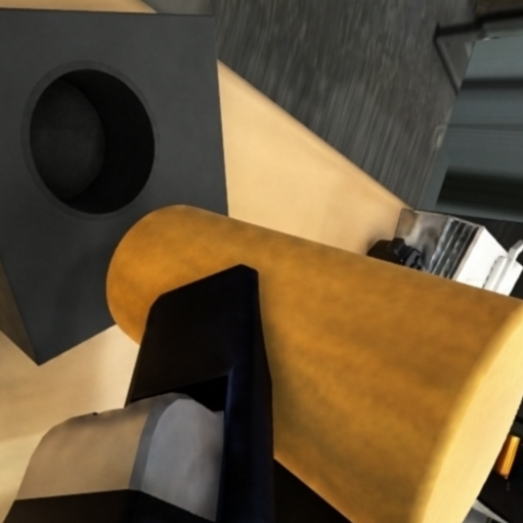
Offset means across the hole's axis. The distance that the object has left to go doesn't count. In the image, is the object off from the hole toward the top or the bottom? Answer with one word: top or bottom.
bottom
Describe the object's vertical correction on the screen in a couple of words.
Move it up
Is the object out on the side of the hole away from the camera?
Yes
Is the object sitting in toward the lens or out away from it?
out
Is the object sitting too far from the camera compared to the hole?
Yes
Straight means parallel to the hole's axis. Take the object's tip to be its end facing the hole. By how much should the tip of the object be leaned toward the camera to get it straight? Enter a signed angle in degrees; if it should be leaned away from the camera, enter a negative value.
6°
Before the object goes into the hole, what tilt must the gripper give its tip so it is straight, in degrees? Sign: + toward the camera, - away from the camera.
+6°
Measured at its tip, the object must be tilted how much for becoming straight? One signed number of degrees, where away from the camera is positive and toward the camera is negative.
-6°
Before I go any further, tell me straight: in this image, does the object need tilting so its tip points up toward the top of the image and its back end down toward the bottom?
No
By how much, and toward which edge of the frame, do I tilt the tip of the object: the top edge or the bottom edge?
3° toward the bottom edge
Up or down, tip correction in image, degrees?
Down 3°
